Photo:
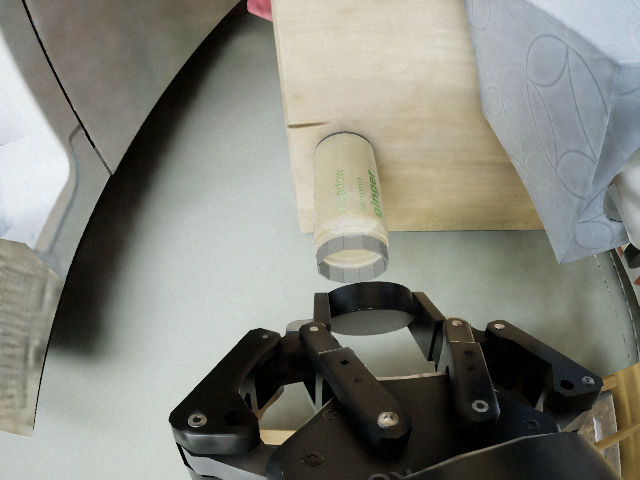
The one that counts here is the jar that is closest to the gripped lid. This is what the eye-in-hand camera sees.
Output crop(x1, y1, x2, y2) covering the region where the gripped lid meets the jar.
crop(270, 160, 450, 340)
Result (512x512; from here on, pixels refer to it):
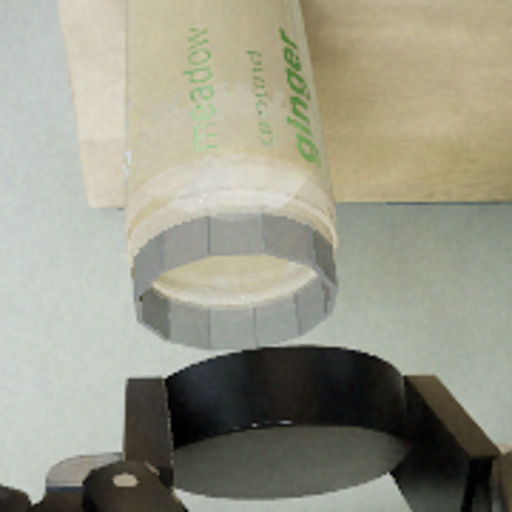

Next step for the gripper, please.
Move the gripped lid 7.1 mm left and 2.3 mm to the far side. Then guide it straight on.
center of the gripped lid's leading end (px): [277, 397]
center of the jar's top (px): [235, 305]
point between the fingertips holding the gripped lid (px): [277, 419]
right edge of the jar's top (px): [338, 297]
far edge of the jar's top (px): [240, 351]
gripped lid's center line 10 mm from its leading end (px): [281, 446]
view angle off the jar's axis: 61°
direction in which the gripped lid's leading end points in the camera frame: [0.00, -0.85, 0.53]
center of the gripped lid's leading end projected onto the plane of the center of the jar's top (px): [269, 297]
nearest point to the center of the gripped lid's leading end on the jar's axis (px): [241, 404]
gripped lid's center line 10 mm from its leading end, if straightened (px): [281, 446]
